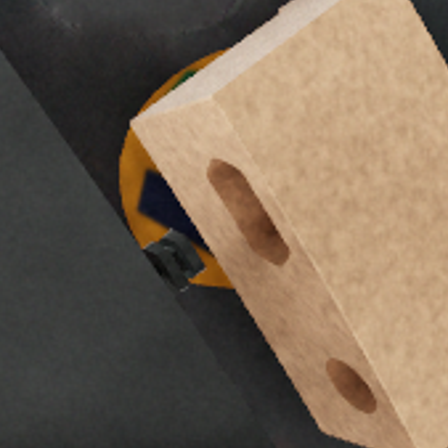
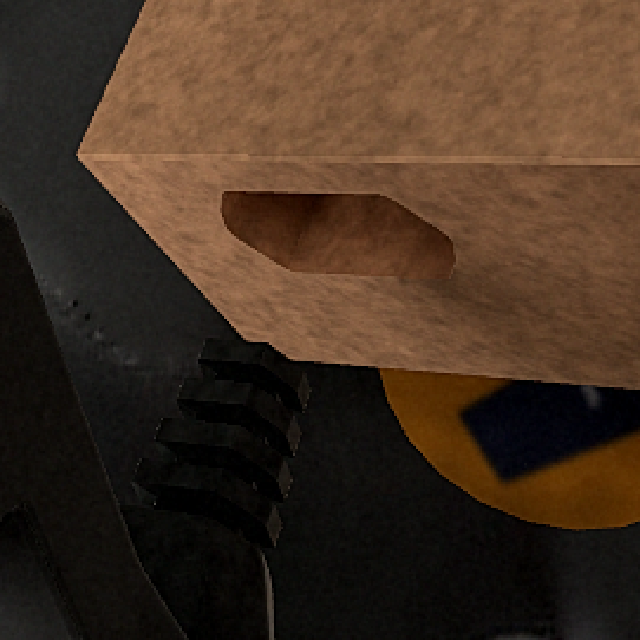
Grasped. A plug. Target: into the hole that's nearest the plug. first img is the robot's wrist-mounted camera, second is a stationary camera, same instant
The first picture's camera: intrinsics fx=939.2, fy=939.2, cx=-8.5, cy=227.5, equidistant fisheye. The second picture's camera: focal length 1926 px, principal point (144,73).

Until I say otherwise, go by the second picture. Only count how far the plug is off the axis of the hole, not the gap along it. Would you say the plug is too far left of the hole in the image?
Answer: Yes
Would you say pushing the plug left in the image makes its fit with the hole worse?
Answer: Yes
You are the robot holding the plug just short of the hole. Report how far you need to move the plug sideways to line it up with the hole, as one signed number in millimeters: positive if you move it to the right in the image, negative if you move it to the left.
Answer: +2.6 mm
